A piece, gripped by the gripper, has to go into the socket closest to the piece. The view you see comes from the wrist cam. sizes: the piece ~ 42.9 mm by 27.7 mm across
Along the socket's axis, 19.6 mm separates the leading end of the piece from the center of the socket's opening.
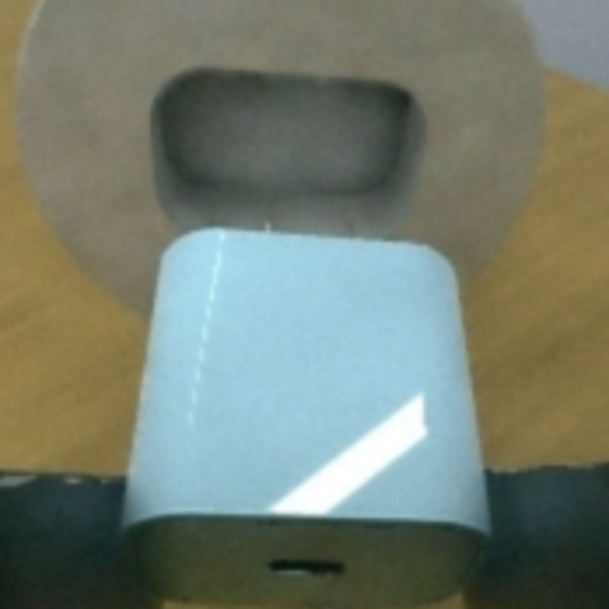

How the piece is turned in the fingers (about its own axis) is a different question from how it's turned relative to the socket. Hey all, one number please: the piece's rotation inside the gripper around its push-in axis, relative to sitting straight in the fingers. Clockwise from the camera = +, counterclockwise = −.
6°
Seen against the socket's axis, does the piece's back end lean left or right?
Left
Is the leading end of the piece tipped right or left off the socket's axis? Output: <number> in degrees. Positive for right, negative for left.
4
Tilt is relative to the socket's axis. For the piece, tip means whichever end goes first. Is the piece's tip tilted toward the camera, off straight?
Yes.
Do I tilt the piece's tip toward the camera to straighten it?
No.
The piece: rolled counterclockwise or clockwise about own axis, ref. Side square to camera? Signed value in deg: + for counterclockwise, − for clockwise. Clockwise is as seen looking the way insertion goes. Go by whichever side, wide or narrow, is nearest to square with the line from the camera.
-5
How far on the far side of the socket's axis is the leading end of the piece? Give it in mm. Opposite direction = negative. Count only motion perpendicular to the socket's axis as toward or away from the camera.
0.6
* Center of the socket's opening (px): (289, 165)
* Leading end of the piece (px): (308, 227)
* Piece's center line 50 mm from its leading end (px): (306, 504)
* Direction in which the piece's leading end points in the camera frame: [-0.03, -0.82, 0.57]
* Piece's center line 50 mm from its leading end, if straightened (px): (332, 464)
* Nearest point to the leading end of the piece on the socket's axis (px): (294, 225)
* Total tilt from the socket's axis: 11 degrees
